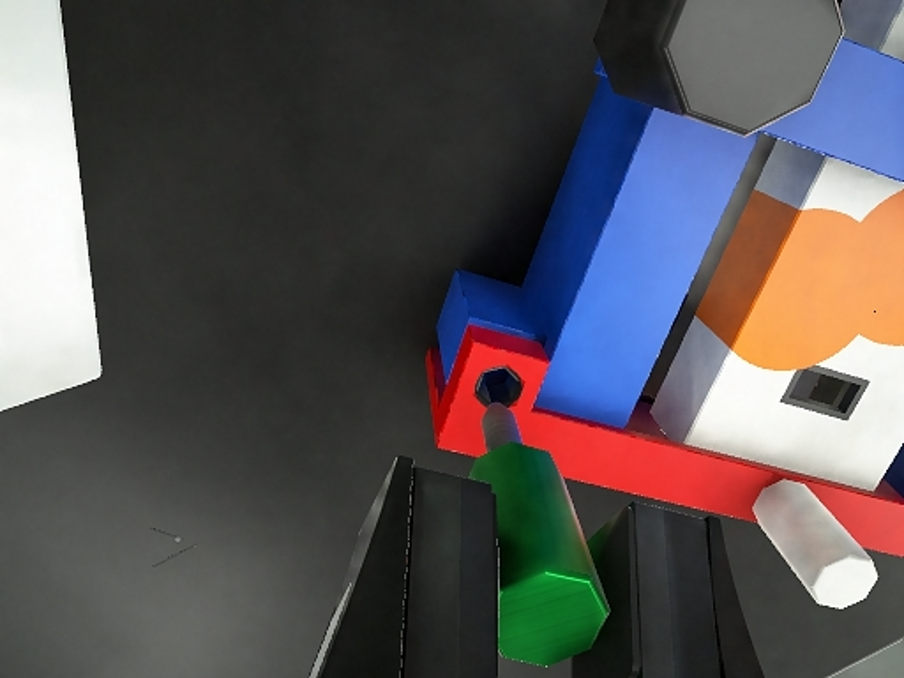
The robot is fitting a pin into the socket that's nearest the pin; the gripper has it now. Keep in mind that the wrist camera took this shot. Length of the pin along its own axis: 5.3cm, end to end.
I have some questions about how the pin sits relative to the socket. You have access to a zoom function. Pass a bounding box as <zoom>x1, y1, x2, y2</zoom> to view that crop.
<zoom>350, 300, 570, 520</zoom>
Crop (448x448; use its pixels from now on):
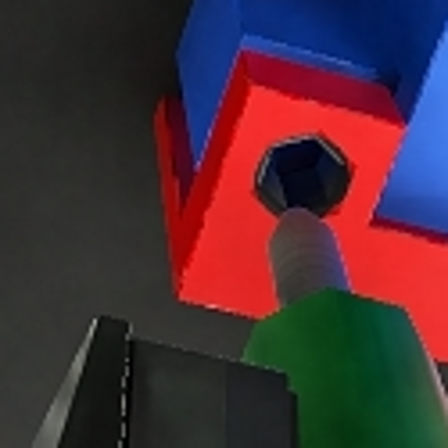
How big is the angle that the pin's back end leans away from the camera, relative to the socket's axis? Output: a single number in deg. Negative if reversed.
-1
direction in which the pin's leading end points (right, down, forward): [-0.06, -0.38, 0.92]
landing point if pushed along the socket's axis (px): x=278, y=156
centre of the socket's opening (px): x=303, y=178
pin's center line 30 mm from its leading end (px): x=343, y=417
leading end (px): x=295, y=220
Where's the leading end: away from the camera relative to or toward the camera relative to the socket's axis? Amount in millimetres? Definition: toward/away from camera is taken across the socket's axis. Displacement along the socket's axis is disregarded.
toward, 3.0 mm
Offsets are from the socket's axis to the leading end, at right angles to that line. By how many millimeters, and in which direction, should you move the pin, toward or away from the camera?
3.0 mm away from the camera
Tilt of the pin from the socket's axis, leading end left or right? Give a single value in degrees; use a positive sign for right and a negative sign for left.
1
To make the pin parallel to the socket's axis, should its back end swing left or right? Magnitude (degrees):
right, 1°
